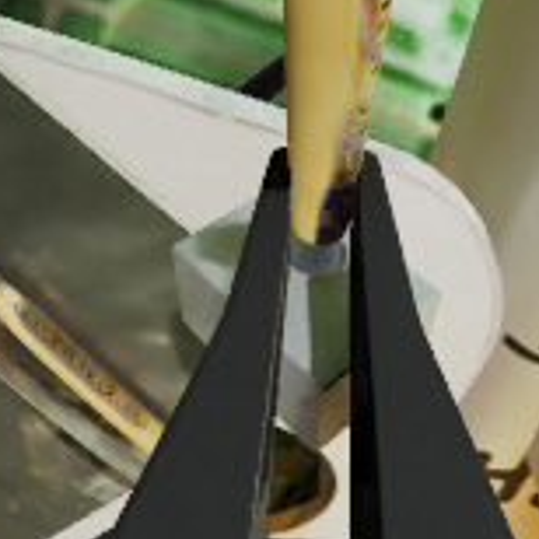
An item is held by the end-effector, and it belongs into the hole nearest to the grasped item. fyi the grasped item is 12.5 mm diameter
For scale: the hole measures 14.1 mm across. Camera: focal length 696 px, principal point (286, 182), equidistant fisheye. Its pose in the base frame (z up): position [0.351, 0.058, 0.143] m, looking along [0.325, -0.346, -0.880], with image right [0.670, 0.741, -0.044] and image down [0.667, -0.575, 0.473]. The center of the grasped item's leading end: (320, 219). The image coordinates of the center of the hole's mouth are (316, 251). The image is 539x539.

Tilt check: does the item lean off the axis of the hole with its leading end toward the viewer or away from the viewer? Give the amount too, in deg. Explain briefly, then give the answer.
If it were straight, the item would be seen about 44° from end-on
It's seen about 20° from end-on
Its rear end leans 44 - 20 = 24° toward the viewer, so its leading end points away from the viewer
Answer: 24° away
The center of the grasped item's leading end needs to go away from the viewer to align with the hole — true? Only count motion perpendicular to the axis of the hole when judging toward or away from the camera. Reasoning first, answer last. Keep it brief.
Leading end at (320, 219), hole at (316, 251)
Gap along the axis ≈ 13.4 mm
Pushed straight in, it lands at (316, 261)
Its miss has a component of 9.1 px toward the viewer
Scale that way ≈ 3.36 px/mm
Offset = 9.1 / 3.36 = 2.7 mm
Answer: yes
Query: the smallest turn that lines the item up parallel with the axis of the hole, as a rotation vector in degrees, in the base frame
[-17, -17, -1]
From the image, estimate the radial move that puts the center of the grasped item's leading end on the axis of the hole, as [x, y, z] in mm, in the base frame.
[-0.6, 0.4, -2.6]
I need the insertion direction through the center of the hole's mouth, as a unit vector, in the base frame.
[0.70, -0.67, -0.25]
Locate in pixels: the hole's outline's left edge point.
(284, 249)
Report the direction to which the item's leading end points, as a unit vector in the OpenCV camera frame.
[0.02, 0.39, 0.92]
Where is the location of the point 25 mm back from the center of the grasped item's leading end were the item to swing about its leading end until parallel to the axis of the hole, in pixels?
(327, 125)
